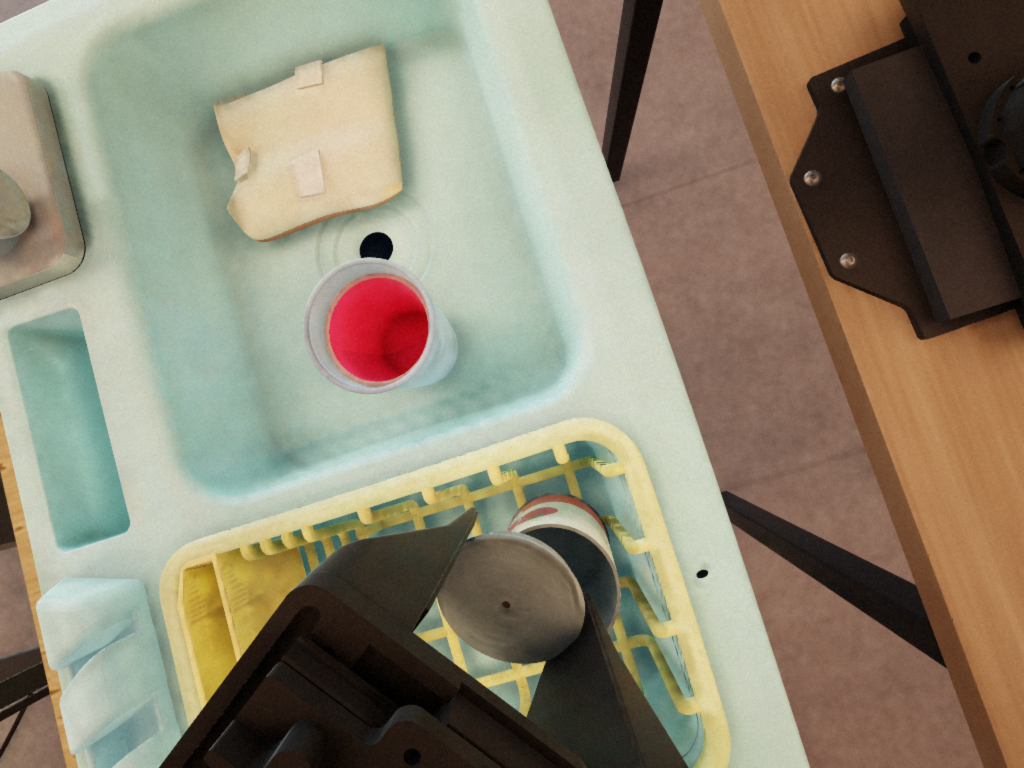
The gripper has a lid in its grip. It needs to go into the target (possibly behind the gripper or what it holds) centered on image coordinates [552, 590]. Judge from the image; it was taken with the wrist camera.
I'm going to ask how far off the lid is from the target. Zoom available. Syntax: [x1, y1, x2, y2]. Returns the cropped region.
[370, 400, 700, 730]
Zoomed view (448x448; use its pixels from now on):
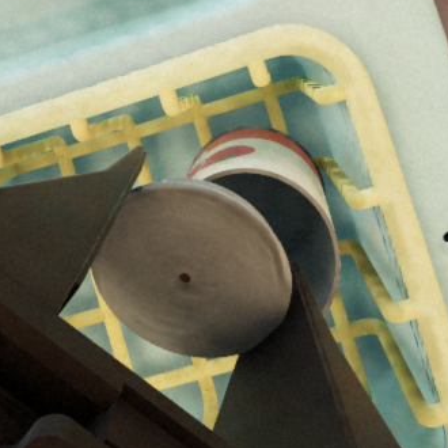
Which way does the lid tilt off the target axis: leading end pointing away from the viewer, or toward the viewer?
Toward
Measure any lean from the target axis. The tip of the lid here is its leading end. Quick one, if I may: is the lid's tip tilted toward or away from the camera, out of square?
Toward
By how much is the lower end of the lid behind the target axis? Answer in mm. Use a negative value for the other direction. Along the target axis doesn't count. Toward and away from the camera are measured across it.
-2.2
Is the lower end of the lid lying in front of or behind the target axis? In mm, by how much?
In front, 2.2 mm
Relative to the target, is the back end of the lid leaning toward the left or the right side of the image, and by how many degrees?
Toward the left side, 4 degrees
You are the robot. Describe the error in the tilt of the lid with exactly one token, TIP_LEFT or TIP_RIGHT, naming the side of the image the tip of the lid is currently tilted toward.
TIP_RIGHT
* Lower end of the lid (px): (193, 254)
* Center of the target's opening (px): (248, 259)
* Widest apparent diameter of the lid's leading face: 180 px
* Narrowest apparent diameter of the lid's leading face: 141 px
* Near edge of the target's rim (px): (262, 173)
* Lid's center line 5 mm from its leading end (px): (188, 269)
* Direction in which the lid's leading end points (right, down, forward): [0.23, -0.29, 0.93]
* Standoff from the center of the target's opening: 10.5 mm
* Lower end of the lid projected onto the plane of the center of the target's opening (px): (198, 239)
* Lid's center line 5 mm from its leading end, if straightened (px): (191, 262)
